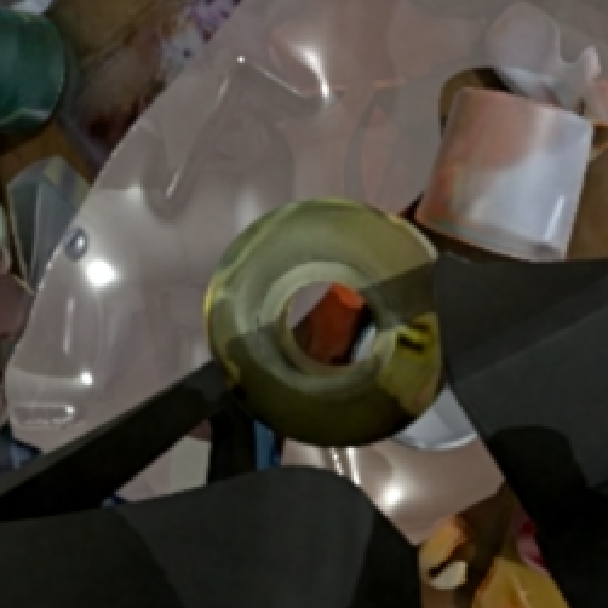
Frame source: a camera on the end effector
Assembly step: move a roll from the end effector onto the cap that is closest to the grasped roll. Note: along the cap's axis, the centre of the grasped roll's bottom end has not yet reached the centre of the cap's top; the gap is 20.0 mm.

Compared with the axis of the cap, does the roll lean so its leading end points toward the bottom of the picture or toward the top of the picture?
Down

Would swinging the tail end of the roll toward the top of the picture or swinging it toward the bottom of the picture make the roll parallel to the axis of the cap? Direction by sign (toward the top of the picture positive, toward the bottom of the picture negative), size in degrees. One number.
-4.4

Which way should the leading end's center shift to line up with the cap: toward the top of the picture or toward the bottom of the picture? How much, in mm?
Down, 21.4 mm

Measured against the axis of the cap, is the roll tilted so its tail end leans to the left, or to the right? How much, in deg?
Right, 6.7°
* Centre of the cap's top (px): [426, 381]
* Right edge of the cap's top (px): [508, 387]
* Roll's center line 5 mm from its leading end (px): [329, 326]
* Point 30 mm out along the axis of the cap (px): [400, 432]
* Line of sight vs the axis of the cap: 25.1°
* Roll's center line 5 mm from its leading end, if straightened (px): [327, 327]
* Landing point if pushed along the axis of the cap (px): [360, 300]
